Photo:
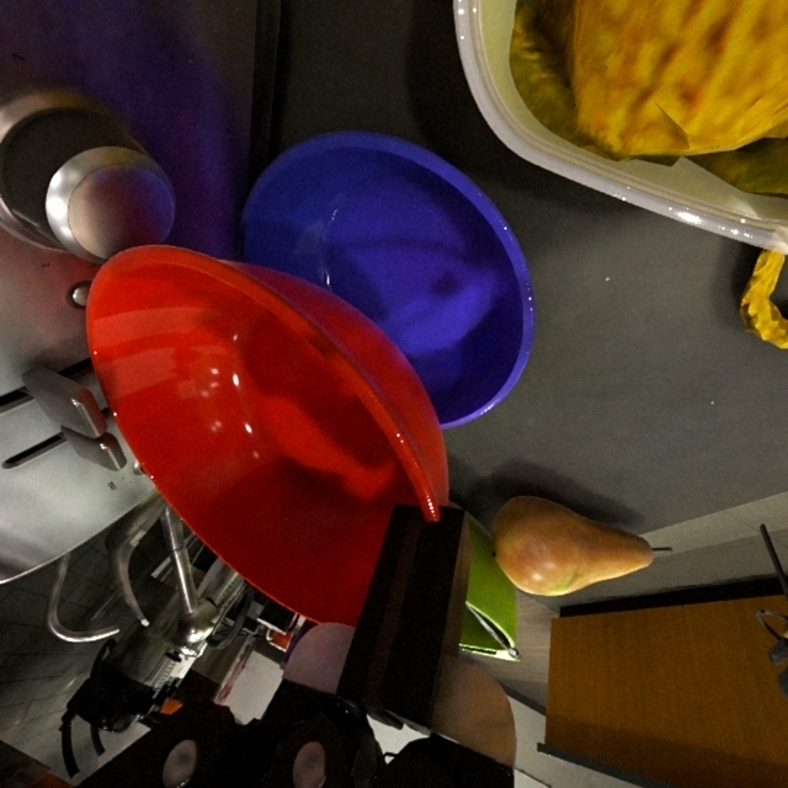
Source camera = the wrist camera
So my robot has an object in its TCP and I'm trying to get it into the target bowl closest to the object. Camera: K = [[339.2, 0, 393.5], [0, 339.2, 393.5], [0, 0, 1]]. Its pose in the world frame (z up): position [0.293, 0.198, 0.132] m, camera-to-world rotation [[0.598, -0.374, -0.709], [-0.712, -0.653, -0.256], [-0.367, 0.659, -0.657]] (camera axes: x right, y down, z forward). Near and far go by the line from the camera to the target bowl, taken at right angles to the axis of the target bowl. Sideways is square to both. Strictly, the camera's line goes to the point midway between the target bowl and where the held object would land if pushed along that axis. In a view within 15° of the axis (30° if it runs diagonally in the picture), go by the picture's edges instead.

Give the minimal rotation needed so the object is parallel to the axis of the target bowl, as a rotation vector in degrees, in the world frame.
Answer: [13, -5, 0]
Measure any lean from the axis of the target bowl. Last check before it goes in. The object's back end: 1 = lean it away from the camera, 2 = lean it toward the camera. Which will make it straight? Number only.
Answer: 1
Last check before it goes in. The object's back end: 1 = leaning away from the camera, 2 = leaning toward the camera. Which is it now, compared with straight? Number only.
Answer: 2
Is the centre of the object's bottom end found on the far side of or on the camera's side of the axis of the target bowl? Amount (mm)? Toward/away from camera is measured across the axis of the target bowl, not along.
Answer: Far side, 17.4 mm
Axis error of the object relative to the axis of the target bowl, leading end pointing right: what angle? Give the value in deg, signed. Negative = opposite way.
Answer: 12.4
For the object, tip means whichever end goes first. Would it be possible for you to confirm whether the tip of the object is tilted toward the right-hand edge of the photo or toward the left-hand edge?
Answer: It is tilted toward the right-hand edge.
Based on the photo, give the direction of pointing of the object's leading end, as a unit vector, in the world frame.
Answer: [-0.09, -0.23, -0.97]
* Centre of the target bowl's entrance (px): (370, 322)
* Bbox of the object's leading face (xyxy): [242, 296, 432, 500]
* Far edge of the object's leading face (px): (286, 457)
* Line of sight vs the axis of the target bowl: 41.2°
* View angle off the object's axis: 50.7°
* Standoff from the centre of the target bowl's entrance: 42.3 mm
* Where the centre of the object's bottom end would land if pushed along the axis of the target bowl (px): (368, 353)
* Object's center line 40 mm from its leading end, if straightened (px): (269, 490)
